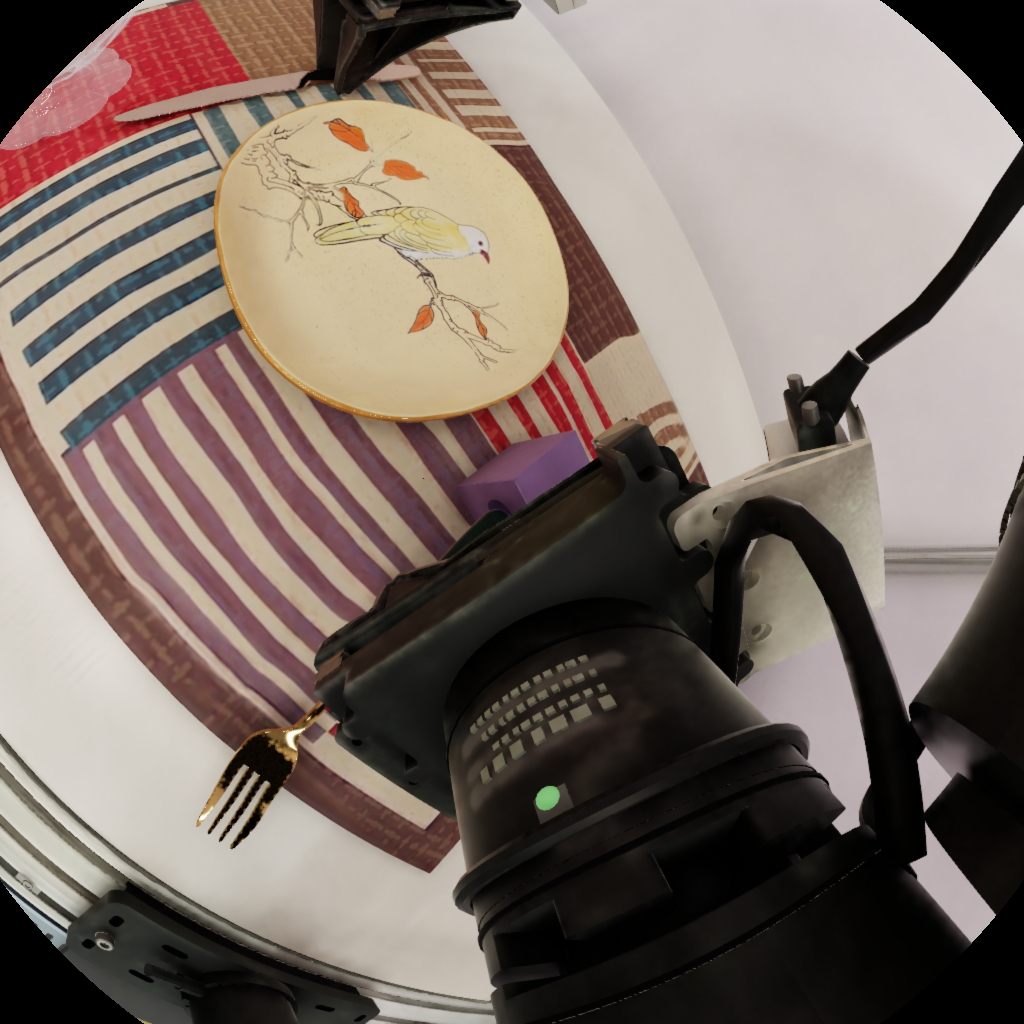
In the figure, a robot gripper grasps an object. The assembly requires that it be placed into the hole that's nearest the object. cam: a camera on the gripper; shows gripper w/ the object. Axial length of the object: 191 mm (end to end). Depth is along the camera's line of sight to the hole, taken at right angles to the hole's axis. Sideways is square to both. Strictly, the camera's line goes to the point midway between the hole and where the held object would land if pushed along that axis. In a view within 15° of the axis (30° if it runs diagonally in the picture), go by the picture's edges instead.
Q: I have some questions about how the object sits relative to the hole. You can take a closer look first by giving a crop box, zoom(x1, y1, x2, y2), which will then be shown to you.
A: zoom(460, 470, 560, 570)
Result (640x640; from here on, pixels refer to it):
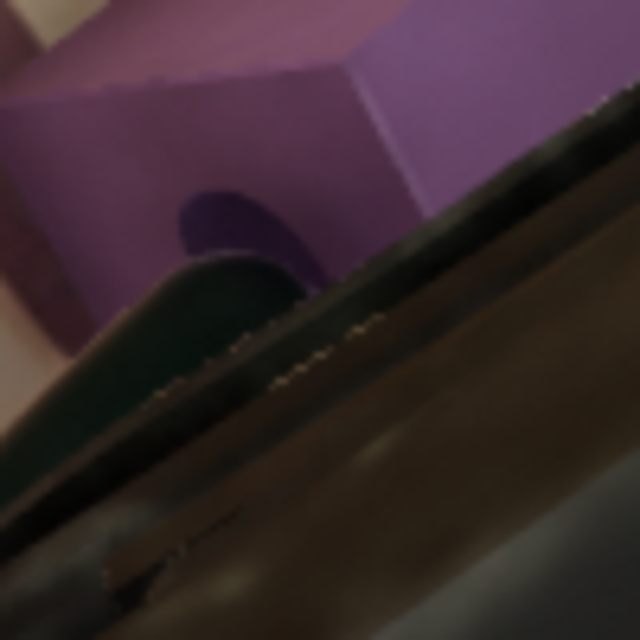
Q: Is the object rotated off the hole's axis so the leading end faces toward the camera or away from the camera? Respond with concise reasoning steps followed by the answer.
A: If it were straight, the object would be seen about 60° from end-on
It's seen about 63° from end-on
Its back end leans 63 - 60 = 3° away from the camera, so its leading end points toward the camera
Final answer: toward
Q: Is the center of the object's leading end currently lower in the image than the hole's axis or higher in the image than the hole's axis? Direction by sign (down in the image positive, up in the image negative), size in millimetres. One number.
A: -0.1
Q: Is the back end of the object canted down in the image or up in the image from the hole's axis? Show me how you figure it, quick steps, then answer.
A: Leading end at (296, 288)
10 mm back along its center line: (209, 378)
If it were straight, that would be at (204, 368)
The difference has a component of 11.1 px down in the image
At about 14.09 px/mm, that's 11.1 / 14.09 = 0.8 mm
Its back end leans asin(0.8 / 10) = 5° that way, so its leading end points up in the image
Final answer: down
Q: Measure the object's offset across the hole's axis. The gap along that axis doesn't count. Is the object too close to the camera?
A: Yes.
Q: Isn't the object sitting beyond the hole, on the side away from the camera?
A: No
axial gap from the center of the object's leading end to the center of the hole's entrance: 1.6 mm
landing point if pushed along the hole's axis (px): (310, 275)
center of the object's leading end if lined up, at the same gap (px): (263, 319)
